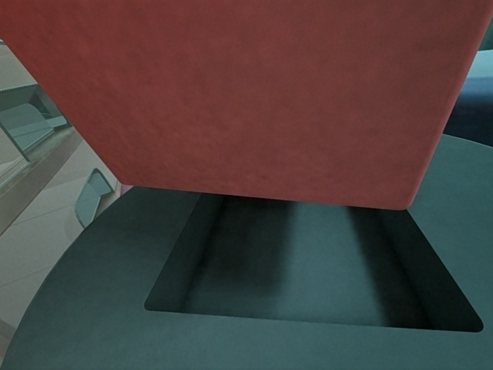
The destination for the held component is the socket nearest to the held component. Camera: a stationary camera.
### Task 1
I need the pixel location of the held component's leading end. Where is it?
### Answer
(266, 119)
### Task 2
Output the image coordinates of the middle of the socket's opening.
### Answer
(284, 209)
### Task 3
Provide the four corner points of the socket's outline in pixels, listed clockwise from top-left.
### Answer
(214, 166), (367, 150), (490, 333), (139, 313)
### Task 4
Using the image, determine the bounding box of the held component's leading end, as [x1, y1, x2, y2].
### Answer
[118, 67, 411, 215]
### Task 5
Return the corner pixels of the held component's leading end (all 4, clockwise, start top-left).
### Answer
(215, 85), (377, 67), (411, 215), (118, 188)
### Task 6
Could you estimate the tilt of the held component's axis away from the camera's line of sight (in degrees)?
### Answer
63
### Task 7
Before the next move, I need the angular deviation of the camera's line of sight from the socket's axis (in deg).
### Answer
50
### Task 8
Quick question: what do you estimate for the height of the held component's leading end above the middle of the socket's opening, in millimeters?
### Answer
30
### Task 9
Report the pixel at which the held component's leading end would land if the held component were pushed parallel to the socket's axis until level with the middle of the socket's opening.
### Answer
(277, 192)
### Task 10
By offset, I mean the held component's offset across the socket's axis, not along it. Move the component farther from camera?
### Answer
No
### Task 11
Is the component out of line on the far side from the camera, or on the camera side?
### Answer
On the far side from the camera, 11 mm.
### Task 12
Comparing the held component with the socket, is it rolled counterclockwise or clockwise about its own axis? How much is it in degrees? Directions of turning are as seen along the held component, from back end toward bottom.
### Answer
11° clockwise
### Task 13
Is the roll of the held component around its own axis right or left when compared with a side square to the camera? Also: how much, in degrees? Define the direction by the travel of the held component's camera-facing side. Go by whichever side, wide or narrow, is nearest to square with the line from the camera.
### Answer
19° left
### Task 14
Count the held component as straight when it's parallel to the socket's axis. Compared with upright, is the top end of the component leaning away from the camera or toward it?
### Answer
toward
